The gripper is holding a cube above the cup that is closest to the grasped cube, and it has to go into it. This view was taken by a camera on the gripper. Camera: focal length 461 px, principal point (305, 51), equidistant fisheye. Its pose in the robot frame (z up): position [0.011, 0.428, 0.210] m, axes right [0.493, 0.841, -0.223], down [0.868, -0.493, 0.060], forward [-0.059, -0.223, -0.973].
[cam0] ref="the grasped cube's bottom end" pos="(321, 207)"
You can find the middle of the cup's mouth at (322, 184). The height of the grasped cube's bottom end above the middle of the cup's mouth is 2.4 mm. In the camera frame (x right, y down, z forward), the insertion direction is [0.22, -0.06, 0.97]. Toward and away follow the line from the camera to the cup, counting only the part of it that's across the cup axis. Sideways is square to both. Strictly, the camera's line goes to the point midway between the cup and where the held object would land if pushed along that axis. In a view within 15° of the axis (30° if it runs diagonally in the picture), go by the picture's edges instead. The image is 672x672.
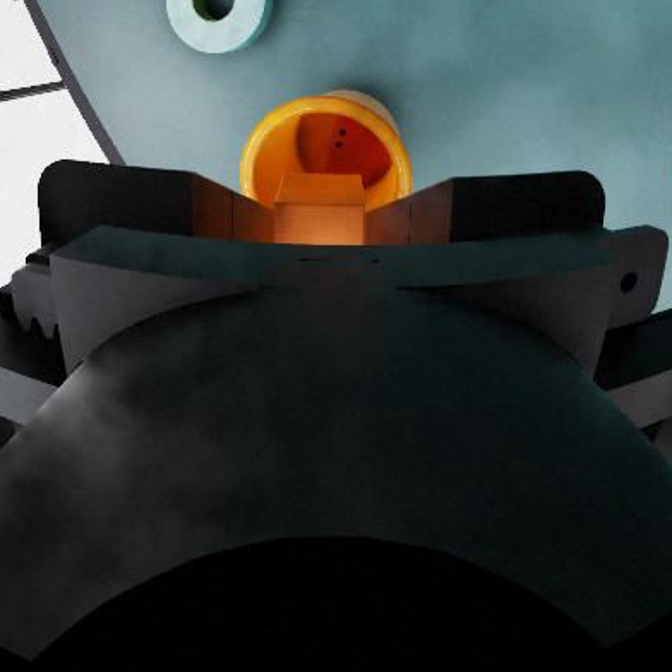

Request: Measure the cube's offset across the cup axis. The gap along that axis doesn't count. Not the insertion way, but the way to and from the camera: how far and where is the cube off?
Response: 7 mm too far from the camera
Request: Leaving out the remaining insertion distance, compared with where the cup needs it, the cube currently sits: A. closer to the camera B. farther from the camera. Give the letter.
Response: B
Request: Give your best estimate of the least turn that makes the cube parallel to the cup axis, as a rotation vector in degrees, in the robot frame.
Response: [8, -6, 0]
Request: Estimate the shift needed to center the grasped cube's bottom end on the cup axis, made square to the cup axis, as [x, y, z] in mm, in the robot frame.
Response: [-6.8, 3.8, 0.0]
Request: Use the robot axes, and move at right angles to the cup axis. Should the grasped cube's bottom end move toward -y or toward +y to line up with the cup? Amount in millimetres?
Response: +y, 4 mm
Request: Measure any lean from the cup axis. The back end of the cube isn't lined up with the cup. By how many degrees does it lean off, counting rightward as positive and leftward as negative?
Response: +9°
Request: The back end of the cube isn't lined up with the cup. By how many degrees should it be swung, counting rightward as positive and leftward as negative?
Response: -9°
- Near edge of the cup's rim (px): (356, 118)
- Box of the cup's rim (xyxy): [251, 110, 398, 250]
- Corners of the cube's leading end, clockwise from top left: (283, 172), (360, 173), (357, 240), (283, 239)
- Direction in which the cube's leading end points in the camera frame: [0.06, -0.09, 0.99]
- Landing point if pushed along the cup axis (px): (322, 205)
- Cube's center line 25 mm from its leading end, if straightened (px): (304, 240)
